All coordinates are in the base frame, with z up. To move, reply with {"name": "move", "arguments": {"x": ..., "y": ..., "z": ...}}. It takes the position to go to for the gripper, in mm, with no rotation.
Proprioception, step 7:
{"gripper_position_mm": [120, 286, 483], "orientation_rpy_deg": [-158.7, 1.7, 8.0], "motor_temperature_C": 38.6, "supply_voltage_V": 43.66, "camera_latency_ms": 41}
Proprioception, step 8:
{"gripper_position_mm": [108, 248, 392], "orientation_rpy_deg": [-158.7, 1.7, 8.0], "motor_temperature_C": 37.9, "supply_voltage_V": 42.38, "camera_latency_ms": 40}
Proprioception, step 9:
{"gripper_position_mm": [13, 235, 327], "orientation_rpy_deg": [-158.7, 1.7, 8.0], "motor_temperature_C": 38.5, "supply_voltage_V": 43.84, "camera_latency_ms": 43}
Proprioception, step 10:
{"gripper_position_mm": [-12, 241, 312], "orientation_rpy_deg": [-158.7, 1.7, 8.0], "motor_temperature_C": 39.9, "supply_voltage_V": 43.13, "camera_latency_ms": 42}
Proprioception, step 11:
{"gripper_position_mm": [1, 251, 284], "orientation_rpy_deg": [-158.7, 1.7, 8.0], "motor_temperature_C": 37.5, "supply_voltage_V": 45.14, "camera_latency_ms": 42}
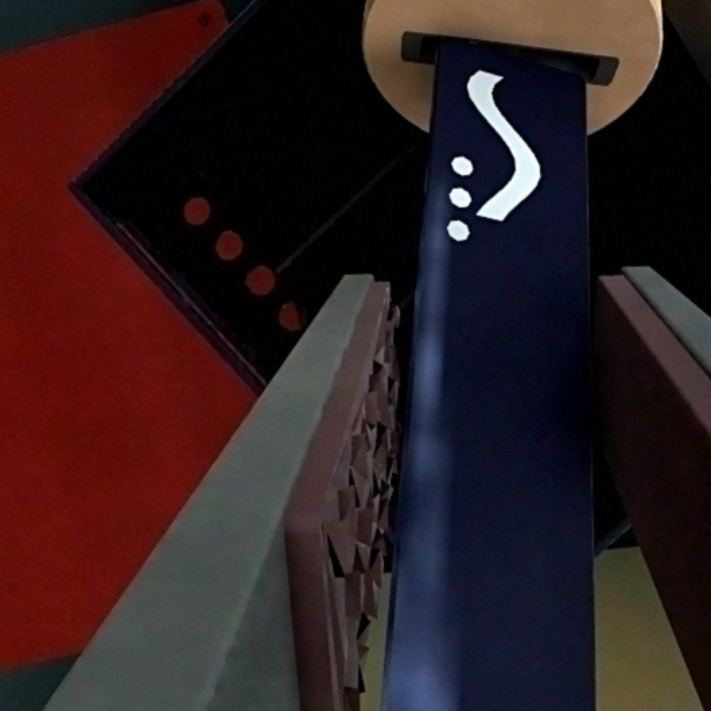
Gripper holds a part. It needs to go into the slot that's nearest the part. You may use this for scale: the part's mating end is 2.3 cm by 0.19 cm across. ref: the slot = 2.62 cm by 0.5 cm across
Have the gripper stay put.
{"name": "move", "arguments": {"x": 1, "y": 251, "z": 284}}
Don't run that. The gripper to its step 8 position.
{"name": "move", "arguments": {"x": 108, "y": 248, "z": 392}}
